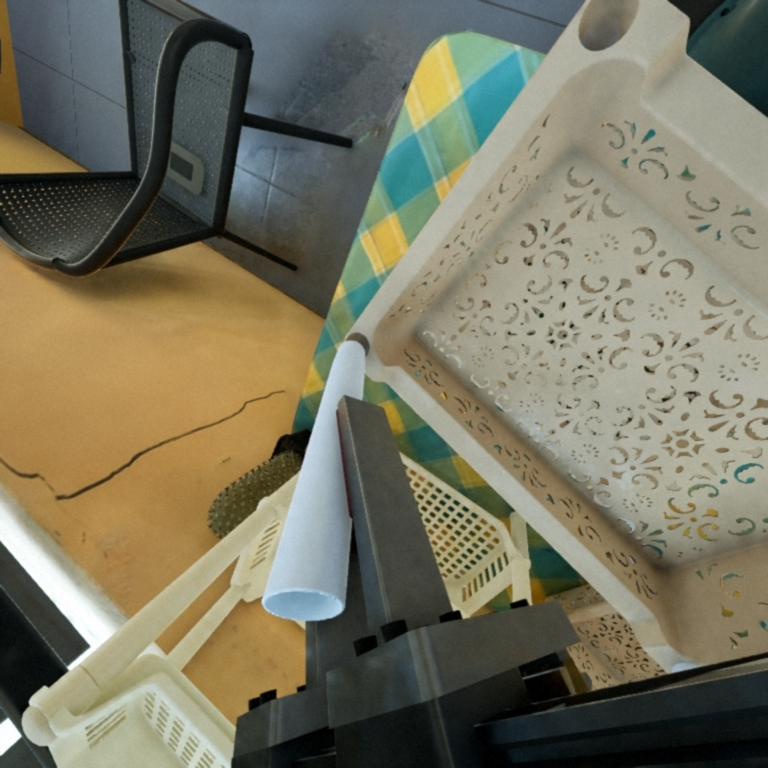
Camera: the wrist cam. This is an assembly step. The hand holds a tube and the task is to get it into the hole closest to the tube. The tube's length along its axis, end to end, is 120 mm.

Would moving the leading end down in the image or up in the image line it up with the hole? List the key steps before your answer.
Leading end at (351, 352), hole at (357, 346)
Gap along the axis ≈ 7.7 mm
Pushed straight in, it lands at (357, 349)
Its miss has a component of 3.6 px down in the image
Scale that way ≈ 1.69 px/mm
Offset = 3.6 / 1.69 = 2.1 mm
Answer: Up

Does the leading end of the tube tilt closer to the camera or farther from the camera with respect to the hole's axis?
Farther

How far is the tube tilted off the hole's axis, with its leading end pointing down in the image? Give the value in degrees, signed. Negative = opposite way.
-23
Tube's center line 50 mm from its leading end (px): (341, 406)
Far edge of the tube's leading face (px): (340, 358)
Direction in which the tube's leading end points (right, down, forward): [-0.01, -0.56, 0.83]
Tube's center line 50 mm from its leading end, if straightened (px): (293, 375)
